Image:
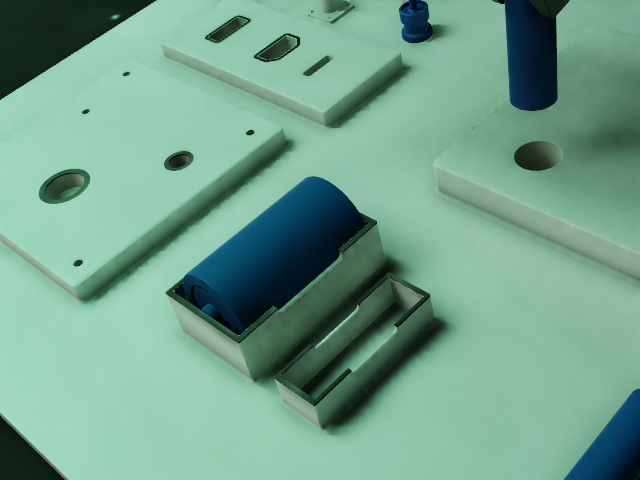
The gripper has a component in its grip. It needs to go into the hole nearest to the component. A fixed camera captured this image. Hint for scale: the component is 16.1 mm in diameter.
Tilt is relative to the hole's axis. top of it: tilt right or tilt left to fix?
left
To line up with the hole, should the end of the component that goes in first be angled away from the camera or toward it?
away
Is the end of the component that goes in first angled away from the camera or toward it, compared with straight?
toward
